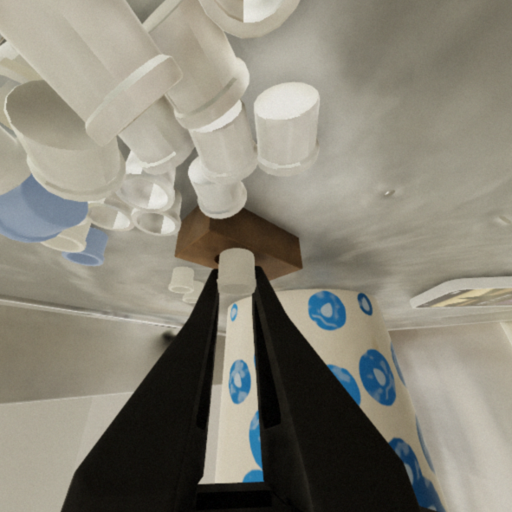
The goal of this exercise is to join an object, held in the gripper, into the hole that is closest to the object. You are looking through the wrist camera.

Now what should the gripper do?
Shift the object 2.6 mm left and 9.0 mm farther from the camera. Then guide it straight in.
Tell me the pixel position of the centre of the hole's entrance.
[231, 260]
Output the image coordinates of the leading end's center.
[236, 255]
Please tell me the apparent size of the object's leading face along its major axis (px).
34 px
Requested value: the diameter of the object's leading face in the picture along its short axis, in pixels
15 px
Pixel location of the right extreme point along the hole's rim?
[248, 260]
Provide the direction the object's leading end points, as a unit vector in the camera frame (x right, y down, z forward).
[-0.01, -0.88, 0.47]
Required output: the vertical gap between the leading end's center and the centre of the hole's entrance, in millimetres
1.8 mm
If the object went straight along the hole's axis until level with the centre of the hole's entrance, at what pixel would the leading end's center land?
[236, 252]
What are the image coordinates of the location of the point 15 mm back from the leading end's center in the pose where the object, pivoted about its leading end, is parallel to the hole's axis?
[236, 285]
